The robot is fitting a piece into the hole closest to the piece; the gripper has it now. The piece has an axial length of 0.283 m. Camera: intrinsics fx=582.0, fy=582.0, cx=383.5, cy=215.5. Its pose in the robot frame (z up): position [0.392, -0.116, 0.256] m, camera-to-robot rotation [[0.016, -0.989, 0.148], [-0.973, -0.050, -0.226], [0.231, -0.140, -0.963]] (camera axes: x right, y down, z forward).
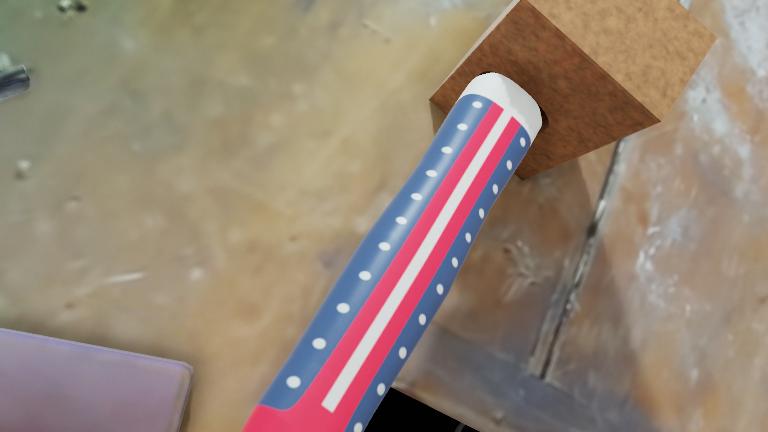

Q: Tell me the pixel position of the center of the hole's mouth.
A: (510, 103)

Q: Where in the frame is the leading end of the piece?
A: (508, 99)

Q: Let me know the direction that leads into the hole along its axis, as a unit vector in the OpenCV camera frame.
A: [0.60, -0.76, 0.25]

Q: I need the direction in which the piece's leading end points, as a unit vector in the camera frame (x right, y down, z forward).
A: [0.50, -0.71, 0.50]

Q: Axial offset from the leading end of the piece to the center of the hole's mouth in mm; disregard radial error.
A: 9.8 mm

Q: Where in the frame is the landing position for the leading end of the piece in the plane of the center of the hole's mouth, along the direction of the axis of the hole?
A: (522, 80)

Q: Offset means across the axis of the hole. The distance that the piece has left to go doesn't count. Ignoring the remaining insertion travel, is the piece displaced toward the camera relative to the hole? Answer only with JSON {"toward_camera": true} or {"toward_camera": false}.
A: {"toward_camera": true}

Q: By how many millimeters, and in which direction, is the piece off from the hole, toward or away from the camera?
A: 18.6 mm toward the camera

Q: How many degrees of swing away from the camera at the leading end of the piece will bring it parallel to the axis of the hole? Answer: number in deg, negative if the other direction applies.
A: -15

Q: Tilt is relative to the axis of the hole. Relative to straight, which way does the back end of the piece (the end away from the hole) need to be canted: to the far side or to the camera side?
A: Far side

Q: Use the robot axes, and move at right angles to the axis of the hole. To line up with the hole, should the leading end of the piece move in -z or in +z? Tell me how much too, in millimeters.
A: 18.1 mm -z

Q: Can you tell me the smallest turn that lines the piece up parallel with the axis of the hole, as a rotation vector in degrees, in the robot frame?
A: [-9, -12, -2]

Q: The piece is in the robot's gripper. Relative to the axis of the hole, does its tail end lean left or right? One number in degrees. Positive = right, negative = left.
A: 4

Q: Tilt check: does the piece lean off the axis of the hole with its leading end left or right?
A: Left

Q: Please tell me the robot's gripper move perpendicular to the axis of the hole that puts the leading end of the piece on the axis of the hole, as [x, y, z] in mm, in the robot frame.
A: [-2.6, -3.5, -18.1]

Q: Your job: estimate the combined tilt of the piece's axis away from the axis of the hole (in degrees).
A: 15
